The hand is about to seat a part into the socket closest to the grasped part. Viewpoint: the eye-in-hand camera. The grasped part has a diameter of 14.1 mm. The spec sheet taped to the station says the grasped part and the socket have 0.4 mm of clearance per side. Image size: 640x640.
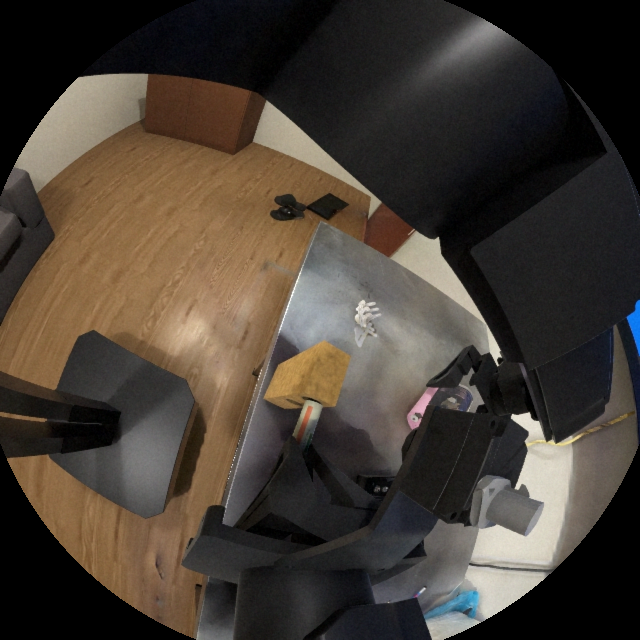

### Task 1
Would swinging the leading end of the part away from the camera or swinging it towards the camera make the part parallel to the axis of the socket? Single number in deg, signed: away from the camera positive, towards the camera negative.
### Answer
-1
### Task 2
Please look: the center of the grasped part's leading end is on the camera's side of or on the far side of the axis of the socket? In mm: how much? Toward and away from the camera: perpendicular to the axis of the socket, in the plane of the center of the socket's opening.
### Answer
Unclear from this view: somewhere between 12 mm to the camera's side and 3 mm to the far side. A closer look or another angle would help.
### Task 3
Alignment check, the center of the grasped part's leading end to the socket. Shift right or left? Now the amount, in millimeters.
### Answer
3 mm left
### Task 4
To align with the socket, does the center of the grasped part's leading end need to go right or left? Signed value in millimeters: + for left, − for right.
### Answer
3
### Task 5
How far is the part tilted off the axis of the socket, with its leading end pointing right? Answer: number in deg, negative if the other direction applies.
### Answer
-1
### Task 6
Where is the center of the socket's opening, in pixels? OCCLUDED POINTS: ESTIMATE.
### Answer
(311, 400)
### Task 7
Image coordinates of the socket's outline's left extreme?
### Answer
(302, 397)
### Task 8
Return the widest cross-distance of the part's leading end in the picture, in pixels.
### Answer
18
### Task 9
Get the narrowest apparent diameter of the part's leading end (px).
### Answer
4
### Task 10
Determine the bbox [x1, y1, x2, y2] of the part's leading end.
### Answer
[305, 399, 323, 406]
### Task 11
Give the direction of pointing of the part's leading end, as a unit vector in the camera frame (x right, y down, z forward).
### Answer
[0.31, -0.78, 0.54]
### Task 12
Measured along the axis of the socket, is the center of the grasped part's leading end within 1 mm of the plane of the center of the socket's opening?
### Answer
yes
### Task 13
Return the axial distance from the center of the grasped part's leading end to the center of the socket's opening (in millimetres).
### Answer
1
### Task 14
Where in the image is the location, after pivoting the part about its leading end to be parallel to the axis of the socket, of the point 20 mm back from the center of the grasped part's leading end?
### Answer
(305, 426)
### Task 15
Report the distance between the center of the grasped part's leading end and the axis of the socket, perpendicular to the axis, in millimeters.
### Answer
3
